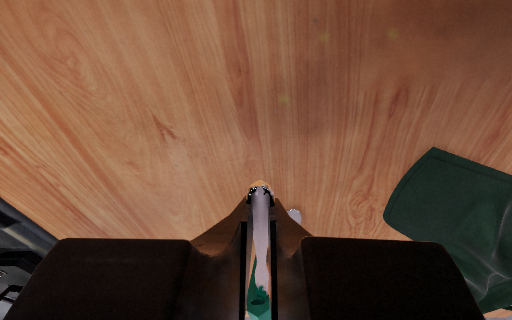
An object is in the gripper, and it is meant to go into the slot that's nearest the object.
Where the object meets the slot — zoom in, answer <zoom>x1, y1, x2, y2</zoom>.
<zoom>220, 220, 320, 320</zoom>
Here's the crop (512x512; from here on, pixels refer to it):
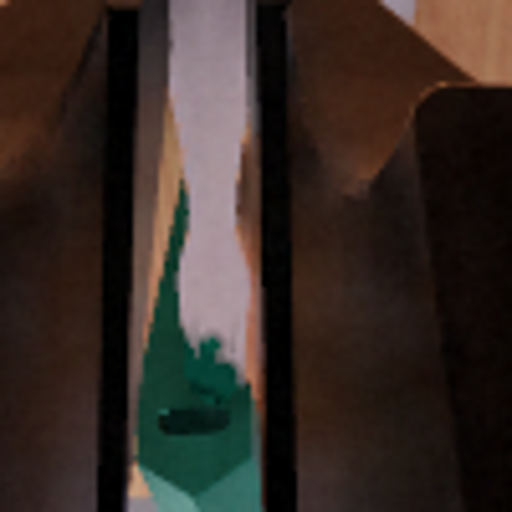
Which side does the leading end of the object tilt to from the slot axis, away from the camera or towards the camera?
away
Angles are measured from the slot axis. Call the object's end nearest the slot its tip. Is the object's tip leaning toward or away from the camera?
It's leaning away from the camera.
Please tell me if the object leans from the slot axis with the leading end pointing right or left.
left
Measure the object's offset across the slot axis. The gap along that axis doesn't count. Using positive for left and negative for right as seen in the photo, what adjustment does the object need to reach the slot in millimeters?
+5 mm
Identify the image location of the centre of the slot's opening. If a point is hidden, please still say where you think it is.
(193,420)
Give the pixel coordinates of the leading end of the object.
(215,403)
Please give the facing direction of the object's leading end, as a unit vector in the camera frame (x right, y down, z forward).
[0.02, 0.70, 0.71]
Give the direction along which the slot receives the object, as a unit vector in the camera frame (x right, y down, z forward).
[0.11, 0.72, 0.68]
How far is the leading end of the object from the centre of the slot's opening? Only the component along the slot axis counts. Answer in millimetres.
Unclear at this size: probably 0 to 15 mm. A closer look would settle it.
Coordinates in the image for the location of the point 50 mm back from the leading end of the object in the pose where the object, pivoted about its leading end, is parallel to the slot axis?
(188,309)
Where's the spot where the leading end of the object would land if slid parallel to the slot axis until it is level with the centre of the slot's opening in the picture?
(217,408)
